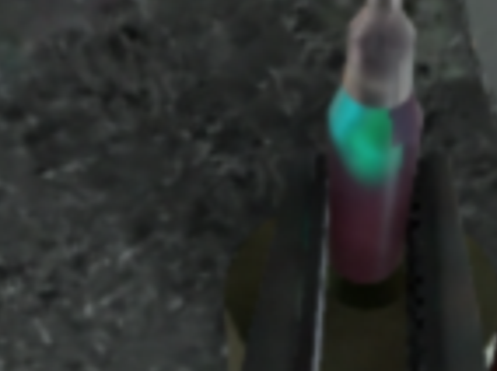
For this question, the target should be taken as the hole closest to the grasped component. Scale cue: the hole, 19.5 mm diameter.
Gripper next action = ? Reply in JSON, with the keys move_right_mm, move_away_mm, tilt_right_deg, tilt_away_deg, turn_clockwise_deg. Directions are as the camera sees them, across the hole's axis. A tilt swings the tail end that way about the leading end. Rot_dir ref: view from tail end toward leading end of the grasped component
{"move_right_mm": 0.7, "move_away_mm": 2.0, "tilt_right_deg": 0, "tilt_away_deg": 13, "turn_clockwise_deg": 0}
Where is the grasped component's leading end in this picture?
(364, 253)
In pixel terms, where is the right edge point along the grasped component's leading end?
(401, 256)
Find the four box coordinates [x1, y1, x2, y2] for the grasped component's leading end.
[327, 224, 401, 285]
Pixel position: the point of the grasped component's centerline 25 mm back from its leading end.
(370, 182)
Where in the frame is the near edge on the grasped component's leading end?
(361, 285)
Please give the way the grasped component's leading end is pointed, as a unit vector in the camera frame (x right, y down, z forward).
[-0.07, 0.70, 0.71]
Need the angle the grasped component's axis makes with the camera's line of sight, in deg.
35
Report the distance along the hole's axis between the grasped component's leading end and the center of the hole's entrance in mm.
10.0 mm
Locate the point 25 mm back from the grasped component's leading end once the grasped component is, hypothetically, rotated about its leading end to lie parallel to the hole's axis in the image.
(372, 164)
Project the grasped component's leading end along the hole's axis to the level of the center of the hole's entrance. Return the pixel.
(362, 285)
